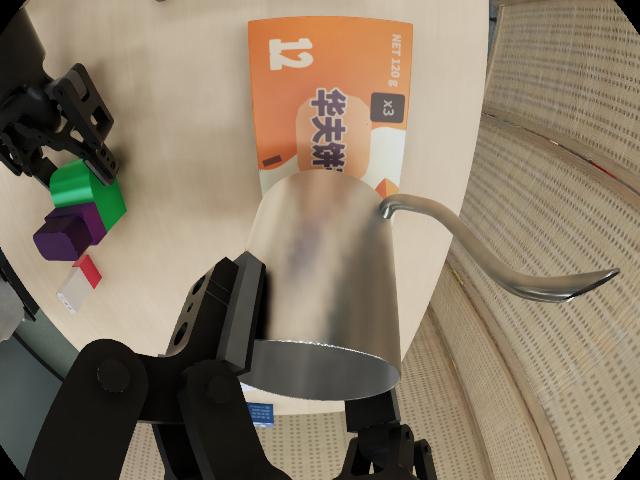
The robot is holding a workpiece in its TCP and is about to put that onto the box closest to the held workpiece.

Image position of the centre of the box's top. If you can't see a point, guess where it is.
(332, 205)

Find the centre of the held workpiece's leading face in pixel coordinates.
(323, 228)

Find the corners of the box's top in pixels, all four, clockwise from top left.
(246, 18), (414, 23), (376, 312), (281, 319)

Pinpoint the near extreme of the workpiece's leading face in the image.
(309, 168)

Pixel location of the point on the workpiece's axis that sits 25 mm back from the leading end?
(319, 262)

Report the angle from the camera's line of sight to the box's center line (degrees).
29

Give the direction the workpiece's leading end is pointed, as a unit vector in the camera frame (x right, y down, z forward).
[0.08, -0.67, 0.74]

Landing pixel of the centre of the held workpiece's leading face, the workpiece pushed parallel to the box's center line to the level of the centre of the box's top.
(319, 204)

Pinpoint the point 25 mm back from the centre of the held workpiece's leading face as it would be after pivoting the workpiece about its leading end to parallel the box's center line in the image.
(328, 258)

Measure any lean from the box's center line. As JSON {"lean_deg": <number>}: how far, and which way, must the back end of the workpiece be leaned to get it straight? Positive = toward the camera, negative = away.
{"lean_deg": 5}

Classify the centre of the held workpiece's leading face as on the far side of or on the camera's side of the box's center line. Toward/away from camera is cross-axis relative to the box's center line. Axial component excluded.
camera's side

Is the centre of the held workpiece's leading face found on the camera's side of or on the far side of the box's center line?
camera's side
